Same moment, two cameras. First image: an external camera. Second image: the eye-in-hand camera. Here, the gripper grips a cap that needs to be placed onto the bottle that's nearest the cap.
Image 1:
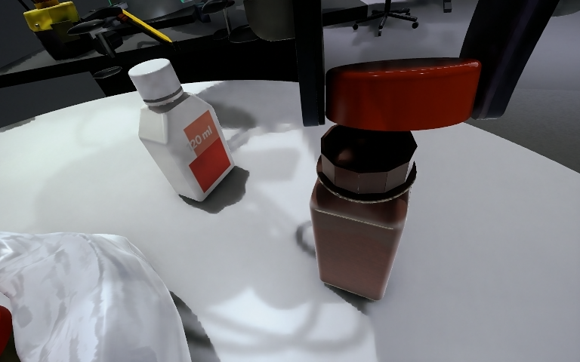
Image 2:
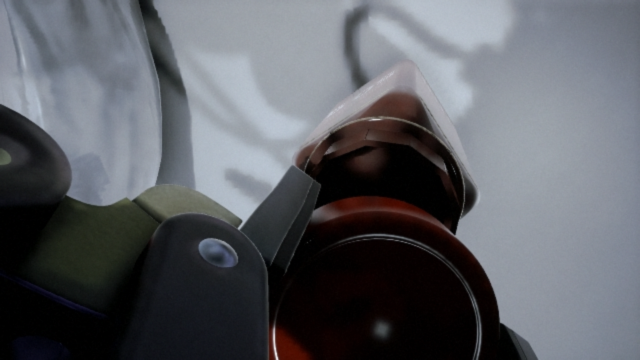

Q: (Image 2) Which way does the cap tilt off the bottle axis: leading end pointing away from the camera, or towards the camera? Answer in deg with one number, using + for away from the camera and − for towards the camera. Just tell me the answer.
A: 15
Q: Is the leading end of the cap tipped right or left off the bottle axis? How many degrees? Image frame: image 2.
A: 9 degrees left
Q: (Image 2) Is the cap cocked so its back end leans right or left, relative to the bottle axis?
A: right
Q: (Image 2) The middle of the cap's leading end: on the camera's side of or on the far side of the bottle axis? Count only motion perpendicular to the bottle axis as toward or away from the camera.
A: far side
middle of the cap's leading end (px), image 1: (392, 111)
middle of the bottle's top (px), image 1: (366, 141)
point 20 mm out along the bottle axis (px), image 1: (370, 95)
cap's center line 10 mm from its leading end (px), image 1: (394, 79)
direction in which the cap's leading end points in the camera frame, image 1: [0.09, 0.89, 0.45]
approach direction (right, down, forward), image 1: [0.14, 0.70, 0.70]
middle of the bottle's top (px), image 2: (376, 217)
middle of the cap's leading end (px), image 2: (367, 301)
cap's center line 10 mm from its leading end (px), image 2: (373, 323)
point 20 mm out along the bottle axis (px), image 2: (367, 262)
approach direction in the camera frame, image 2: [0.20, -0.35, 0.91]
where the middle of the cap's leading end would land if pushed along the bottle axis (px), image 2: (374, 256)
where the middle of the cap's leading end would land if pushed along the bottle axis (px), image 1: (385, 153)
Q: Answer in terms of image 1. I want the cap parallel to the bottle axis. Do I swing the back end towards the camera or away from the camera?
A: towards
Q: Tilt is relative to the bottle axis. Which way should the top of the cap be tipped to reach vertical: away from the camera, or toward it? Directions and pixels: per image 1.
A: toward
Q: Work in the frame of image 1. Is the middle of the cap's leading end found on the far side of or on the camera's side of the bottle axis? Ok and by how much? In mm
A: 6.9 mm to the camera's side
